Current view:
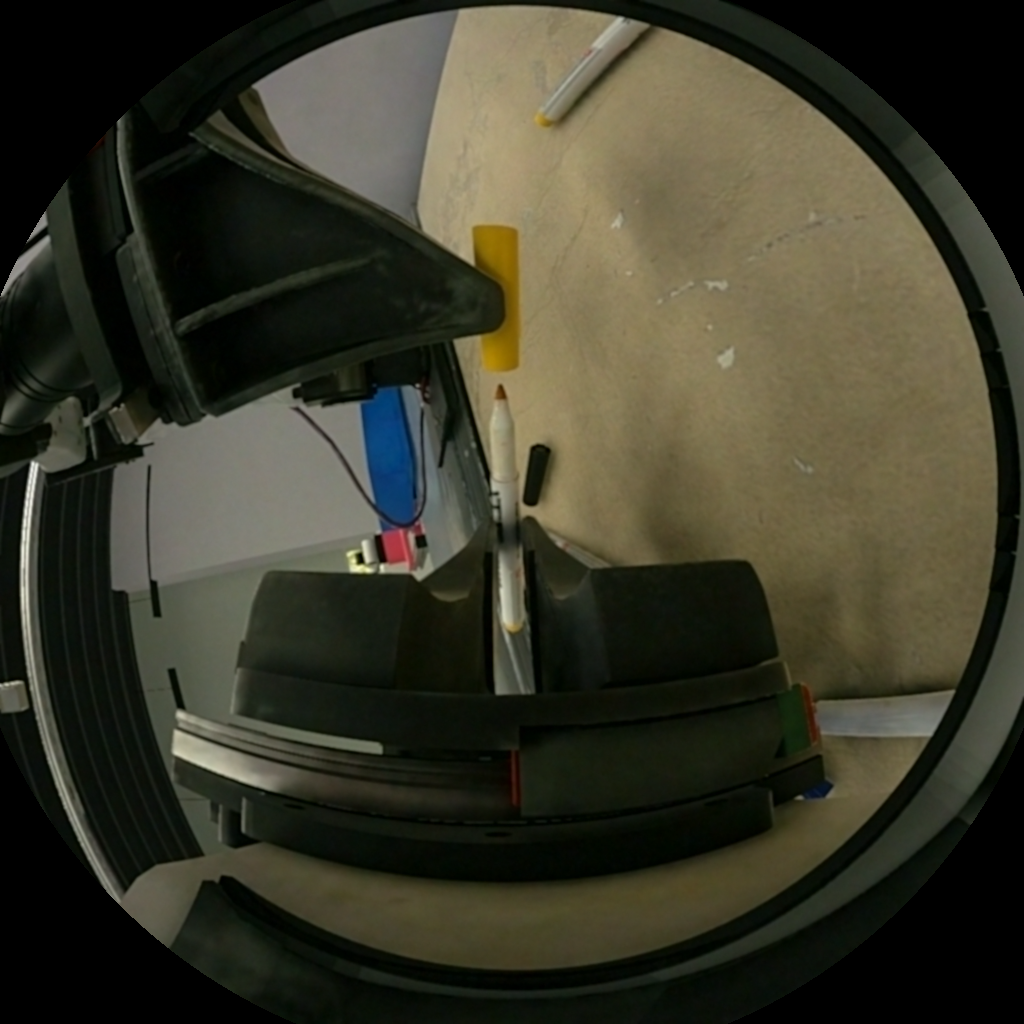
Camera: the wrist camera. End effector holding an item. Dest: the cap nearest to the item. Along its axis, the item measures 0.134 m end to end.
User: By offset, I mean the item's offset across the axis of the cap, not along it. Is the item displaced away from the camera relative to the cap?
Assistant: No
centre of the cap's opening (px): (501, 365)
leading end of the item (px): (500, 384)
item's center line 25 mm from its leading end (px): (504, 453)
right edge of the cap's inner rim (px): (517, 365)
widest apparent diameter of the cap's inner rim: 32 px
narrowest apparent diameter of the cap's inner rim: 11 px
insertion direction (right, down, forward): [-0.03, -0.74, -0.67]
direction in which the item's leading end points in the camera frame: [-0.03, -0.73, -0.68]
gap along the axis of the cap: 4.9 mm
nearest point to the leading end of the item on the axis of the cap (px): (502, 380)
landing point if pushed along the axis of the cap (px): (499, 368)
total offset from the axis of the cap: 2.4 mm
